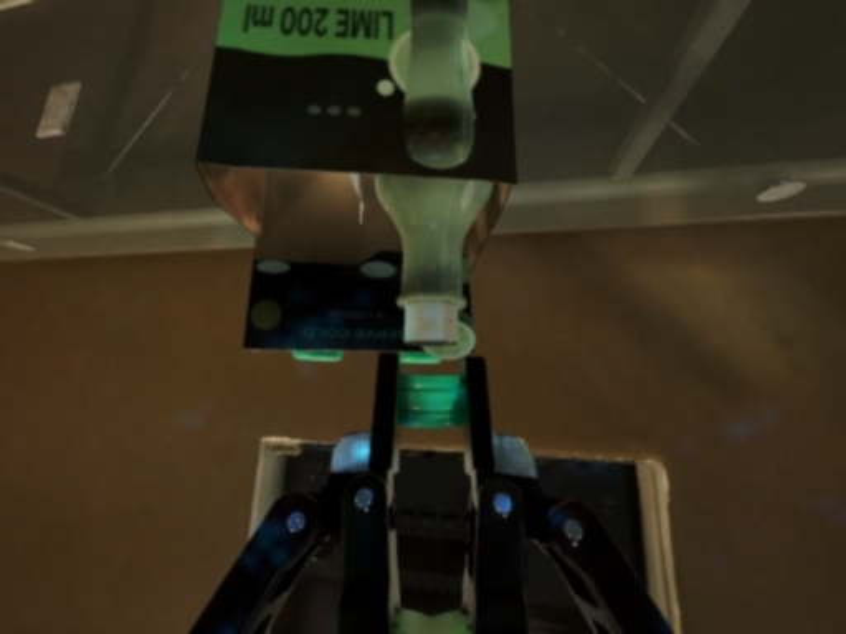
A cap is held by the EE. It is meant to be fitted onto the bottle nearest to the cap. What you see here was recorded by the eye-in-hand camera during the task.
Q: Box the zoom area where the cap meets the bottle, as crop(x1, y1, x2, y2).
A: crop(350, 290, 520, 460)
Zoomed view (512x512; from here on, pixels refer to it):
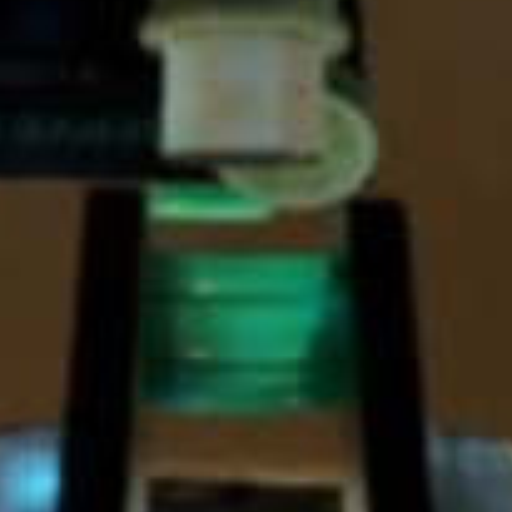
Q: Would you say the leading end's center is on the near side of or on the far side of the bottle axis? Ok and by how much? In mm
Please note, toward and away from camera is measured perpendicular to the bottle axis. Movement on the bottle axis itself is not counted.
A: Unclear from this view: probably between 5.0 mm to the near side and 16.0 mm to the far side. I'd look again from closer, or from another side.
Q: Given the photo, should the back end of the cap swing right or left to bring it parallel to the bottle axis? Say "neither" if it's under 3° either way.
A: neither
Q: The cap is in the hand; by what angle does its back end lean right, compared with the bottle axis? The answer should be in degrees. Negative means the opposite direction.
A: 0
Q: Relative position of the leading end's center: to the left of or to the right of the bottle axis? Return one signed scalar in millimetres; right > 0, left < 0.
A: 0.4
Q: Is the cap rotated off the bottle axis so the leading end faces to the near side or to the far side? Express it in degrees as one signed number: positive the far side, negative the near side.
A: -1
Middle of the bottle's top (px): (242, 158)
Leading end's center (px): (243, 254)
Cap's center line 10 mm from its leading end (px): (243, 340)
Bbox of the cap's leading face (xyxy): [136, 252, 351, 256]
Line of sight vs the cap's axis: 89°
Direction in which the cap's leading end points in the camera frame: [0.01, -0.98, 0.19]
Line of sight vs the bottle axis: 83°
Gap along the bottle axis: 11.6 mm
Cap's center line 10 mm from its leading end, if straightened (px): (242, 340)
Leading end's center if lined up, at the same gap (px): (240, 254)
